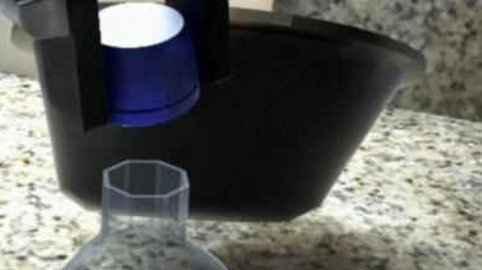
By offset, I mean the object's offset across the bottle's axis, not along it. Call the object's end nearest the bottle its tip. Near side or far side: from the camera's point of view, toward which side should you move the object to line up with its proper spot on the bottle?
Far side
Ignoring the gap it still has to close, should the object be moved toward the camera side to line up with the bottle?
No
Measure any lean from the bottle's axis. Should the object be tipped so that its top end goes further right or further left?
right
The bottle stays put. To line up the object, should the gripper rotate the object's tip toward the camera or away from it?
Rotate the tip 9° toward the camera.
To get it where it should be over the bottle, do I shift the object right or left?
right
